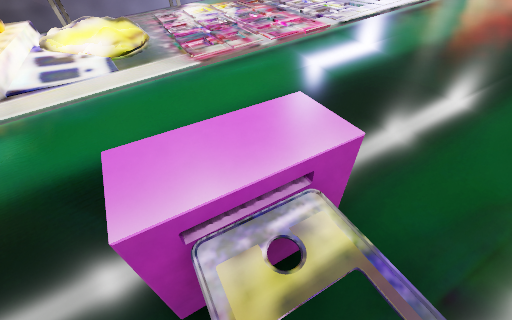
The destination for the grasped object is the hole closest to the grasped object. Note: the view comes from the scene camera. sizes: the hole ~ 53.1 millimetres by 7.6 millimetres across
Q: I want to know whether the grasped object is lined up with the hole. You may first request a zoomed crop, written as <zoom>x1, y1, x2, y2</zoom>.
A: <zoom>110, 70, 360, 320</zoom>
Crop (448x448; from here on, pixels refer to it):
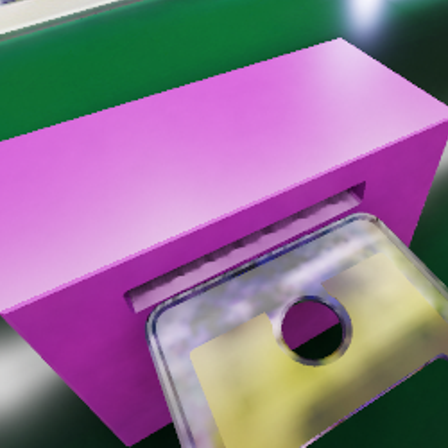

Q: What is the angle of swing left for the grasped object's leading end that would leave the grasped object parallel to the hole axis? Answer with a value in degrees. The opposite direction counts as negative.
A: +1

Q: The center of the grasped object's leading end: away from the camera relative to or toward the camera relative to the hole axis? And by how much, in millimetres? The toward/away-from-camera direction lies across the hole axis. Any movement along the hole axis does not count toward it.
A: Away, 5 mm

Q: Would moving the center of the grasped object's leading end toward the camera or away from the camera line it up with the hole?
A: Toward

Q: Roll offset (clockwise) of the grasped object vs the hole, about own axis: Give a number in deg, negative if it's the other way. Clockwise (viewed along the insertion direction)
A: +1

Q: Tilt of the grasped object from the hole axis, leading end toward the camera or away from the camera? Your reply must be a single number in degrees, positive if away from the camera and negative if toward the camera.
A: +1
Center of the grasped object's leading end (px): [265, 261]
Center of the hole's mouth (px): [258, 241]
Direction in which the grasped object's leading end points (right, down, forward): [-0.48, -0.58, 0.66]
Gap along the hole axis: 2 mm
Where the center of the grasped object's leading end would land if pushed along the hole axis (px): [260, 254]
